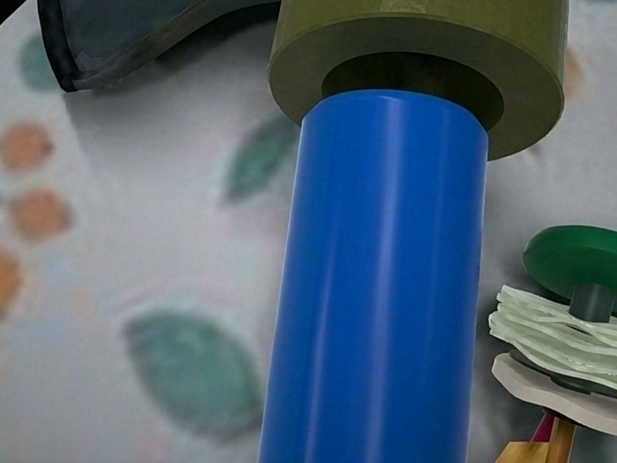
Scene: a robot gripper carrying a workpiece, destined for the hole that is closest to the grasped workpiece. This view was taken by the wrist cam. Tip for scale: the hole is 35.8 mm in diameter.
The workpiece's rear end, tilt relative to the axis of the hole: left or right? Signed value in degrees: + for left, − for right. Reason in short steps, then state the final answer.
Leading end at (395, 121)
50 mm back along its center line: (368, 389)
If it were straight, that would be at (360, 383)
The difference has a component of 9.0 px right
At about 5.89 px/mm, that's 9.0 / 5.89 = 1.5 mm
Its rear end leans asin(1.5 / 50) = 2° that way, so its leading end points left
Final answer: -2

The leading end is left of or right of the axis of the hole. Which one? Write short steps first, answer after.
Leading end at (395, 121), hole at (411, 102)
Gap along the axis ≈ 6.8 mm
Pushed straight in, it lands at (399, 90)
Its miss has a component of 13.4 px left
Scale that way ≈ 5.16 px/mm
Offset = 13.4 / 5.16 = 2.6 mm
Final answer: Left

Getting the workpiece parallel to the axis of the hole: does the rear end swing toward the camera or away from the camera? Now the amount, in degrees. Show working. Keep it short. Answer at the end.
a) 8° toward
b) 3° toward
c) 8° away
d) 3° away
If it were straight, the workpiece would be seen about 62° from end-on
It's seen about 70° from end-on
Its rear end leans 70 - 62 = 8° away from the camera, so its leading end points toward the camera
Final answer: a

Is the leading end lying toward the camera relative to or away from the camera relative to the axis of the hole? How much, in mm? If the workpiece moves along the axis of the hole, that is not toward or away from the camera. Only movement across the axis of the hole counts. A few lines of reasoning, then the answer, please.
Leading end at (395, 121), hole at (411, 102)
Gap along the axis ≈ 6.8 mm
Pushed straight in, it lands at (399, 90)
Its miss has a component of 10.6 px toward the camera
Scale that way ≈ 2.59 px/mm
Offset = 10.6 / 2.59 = 4.1 mm
Final answer: Toward, 4.1 mm
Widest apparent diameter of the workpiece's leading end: 176 px
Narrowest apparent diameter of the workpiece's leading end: 61 px
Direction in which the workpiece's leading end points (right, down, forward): [0.12, -0.96, 0.27]
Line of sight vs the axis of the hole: 60°
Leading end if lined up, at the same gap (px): (407, 132)
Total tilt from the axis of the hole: 8°
